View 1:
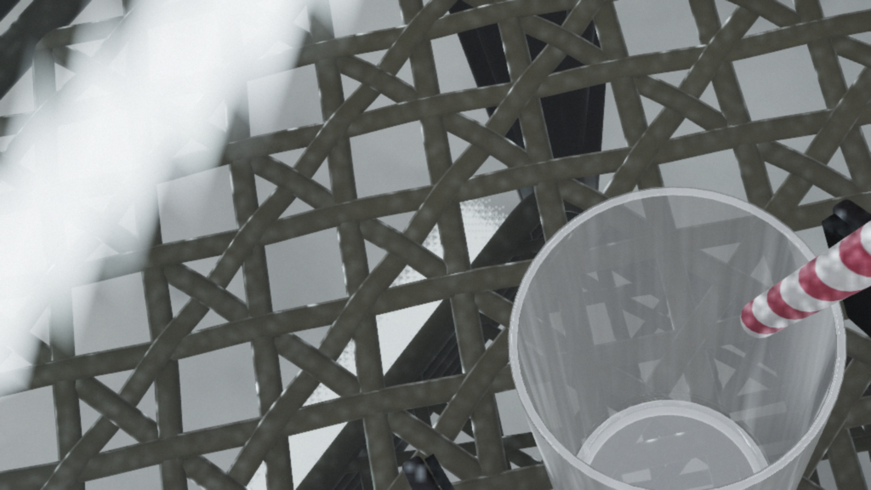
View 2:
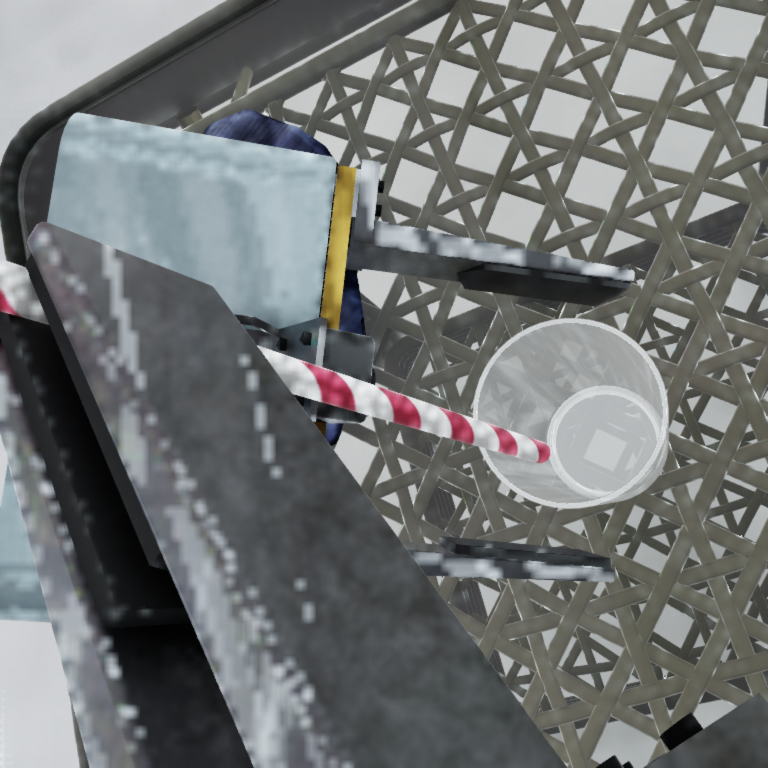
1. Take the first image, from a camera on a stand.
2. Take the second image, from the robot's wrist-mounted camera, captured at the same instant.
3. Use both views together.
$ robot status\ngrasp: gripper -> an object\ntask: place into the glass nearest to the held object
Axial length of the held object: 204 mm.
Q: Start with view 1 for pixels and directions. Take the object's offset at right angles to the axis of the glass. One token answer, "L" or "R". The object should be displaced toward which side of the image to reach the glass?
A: L
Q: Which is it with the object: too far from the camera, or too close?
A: Too far from the camera, 3.6 mm.
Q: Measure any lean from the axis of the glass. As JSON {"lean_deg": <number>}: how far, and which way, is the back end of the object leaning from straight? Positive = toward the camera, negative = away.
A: {"lean_deg": 14}
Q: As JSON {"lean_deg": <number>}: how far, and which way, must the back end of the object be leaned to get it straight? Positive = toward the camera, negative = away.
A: {"lean_deg": -14}
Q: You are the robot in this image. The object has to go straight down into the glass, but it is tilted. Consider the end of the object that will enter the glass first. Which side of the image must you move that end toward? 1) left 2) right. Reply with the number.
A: 2
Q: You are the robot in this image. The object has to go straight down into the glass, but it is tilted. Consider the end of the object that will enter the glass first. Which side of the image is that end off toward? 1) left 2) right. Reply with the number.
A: 1
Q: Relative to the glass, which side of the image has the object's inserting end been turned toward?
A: Left
